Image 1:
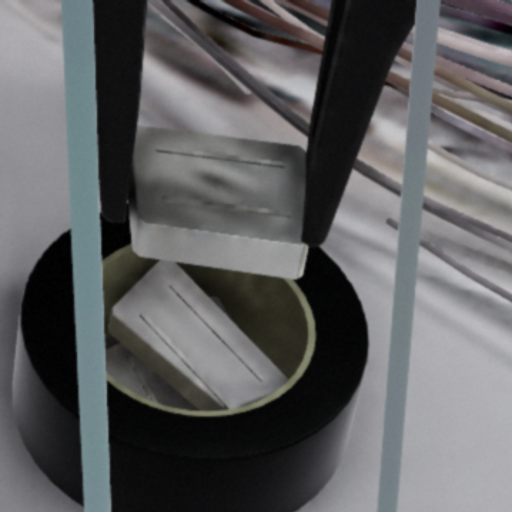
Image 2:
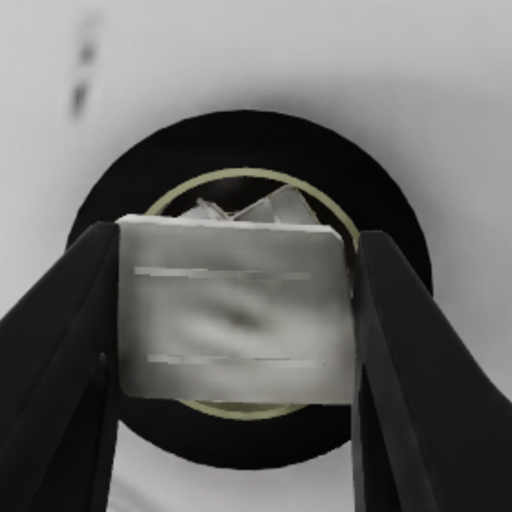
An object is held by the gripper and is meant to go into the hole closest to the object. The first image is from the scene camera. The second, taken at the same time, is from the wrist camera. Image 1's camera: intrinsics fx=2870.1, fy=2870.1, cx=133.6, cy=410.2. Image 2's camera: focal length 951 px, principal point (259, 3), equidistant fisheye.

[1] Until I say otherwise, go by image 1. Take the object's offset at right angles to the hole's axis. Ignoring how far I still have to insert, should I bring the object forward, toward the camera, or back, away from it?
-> I should bring it back.
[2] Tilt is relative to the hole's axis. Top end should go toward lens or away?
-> away
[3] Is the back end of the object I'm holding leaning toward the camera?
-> Yes.
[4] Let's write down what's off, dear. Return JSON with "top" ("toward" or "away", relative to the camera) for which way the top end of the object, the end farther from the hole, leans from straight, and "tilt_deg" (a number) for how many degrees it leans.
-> {"top": "toward", "tilt_deg": 2}
